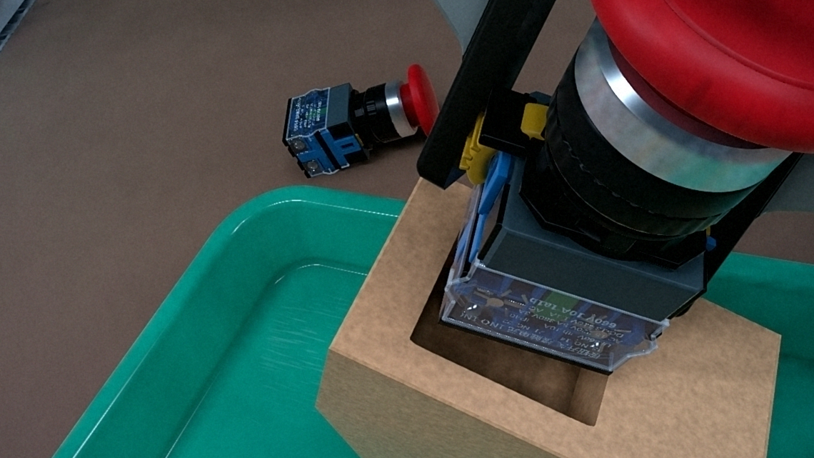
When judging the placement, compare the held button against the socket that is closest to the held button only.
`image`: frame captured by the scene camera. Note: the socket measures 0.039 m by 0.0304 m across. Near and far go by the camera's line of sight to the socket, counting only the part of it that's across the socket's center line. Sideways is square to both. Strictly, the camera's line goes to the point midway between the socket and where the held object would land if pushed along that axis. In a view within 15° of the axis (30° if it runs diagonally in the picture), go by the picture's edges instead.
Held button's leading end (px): (534, 286)
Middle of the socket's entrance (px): (525, 318)
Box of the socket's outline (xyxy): [408, 220, 629, 429]
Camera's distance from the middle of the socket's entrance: 14.1 cm
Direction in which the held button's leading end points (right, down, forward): [-0.23, 0.48, 0.84]
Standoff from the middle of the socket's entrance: 4.2 mm
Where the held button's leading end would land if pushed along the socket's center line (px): (527, 294)
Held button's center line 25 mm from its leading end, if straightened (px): (583, 222)
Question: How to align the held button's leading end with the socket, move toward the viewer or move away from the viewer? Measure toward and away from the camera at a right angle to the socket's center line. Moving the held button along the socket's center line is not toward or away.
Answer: Toward
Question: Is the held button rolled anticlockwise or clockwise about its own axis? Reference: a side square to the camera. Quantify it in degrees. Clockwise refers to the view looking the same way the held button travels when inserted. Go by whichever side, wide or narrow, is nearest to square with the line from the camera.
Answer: 24° anticlockwise
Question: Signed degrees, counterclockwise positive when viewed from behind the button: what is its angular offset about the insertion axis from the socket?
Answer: +9
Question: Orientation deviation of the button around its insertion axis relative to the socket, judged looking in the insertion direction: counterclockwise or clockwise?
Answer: counterclockwise
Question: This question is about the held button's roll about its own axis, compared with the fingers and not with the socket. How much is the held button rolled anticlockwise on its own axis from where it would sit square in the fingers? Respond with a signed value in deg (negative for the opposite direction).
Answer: 16
